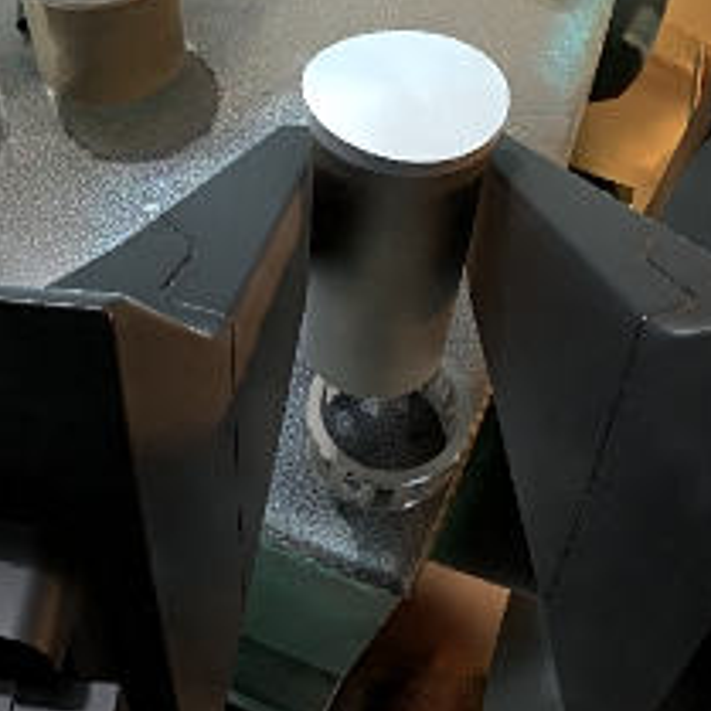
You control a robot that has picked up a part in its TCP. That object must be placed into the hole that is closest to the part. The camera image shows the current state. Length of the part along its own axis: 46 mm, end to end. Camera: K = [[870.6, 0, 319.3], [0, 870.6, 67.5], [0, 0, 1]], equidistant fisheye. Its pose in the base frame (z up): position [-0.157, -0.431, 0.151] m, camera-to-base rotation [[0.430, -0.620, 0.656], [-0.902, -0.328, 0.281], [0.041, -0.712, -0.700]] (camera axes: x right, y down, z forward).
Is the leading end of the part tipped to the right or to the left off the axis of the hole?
Right
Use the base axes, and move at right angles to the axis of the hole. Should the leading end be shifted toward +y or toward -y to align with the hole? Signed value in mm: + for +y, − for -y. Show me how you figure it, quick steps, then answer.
Move to the right ≈ 4.5 mm, along [0.20, -0.98, 0.00]
Move further from the camera ≈ -5.4 mm, along [0.98, 0.20, 0.00]
y: 4.5 × -0.98 + -5.4 × 0.2 = -5.5 mm
So: -5.5
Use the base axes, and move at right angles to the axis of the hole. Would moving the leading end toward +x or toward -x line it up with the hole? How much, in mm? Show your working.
Move to the right ≈ 4.5 mm, along [0.20, -0.98, 0.00]
Move further from the camera ≈ -5.4 mm, along [0.98, 0.20, 0.00]
x: 4.5 × 0.2 + -5.4 × 0.98 = -4.4 mm
So: -x, 4.4 mm
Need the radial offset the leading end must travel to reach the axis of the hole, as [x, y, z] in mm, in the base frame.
[-4.4, -5.5, 0.0]
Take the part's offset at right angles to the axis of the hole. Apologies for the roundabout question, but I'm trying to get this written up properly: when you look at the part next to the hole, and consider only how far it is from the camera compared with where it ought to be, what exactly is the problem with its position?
It's too far from the camera
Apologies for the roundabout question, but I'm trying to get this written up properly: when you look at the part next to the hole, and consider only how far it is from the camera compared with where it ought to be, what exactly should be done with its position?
Move it closer to the camera
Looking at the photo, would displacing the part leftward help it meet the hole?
No
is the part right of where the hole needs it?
no
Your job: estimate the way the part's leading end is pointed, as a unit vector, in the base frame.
[-0.11, -0.06, -0.99]
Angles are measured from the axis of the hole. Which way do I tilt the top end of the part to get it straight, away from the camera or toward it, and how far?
Toward the camera, 7 degrees
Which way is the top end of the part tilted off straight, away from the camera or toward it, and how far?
Away from the camera, 7 degrees
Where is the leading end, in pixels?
[373, 341]
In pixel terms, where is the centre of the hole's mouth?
[390, 406]
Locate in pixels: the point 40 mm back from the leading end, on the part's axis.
[401, 127]
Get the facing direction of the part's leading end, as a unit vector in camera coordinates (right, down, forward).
[-0.03, 0.79, 0.61]
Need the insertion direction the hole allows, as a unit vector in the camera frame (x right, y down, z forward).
[-0.04, 0.71, 0.70]
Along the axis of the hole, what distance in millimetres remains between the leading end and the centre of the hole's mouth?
8.7 mm
